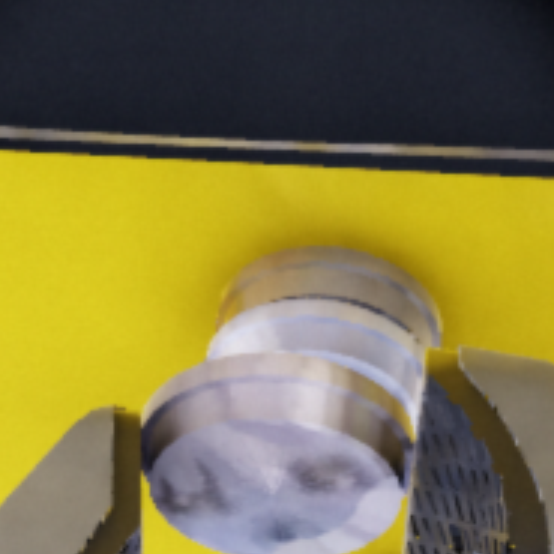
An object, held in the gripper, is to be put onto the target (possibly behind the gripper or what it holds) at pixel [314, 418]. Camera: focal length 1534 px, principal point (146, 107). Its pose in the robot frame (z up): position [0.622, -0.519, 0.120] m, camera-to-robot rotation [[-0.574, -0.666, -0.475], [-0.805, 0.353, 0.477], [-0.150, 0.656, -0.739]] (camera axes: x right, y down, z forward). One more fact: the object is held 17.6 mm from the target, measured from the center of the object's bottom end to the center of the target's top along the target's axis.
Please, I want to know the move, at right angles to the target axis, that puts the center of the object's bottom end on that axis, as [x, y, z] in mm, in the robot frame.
[-18.3, 8.3, 0.0]

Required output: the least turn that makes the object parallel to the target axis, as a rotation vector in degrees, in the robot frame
[-2, 3, 0]

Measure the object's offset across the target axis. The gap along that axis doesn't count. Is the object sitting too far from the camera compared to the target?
No

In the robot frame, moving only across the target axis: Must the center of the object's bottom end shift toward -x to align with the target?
Yes

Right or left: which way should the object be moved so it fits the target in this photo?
right

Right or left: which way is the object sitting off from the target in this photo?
left

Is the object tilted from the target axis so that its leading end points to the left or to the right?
Left

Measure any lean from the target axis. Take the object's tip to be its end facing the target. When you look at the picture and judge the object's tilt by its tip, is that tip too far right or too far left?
The tip is too far left.
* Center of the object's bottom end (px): (276, 435)
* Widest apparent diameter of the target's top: 210 px
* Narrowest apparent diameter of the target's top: 129 px
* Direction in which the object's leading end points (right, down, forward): [0.10, -0.67, 0.73]
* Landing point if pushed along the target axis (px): (291, 296)
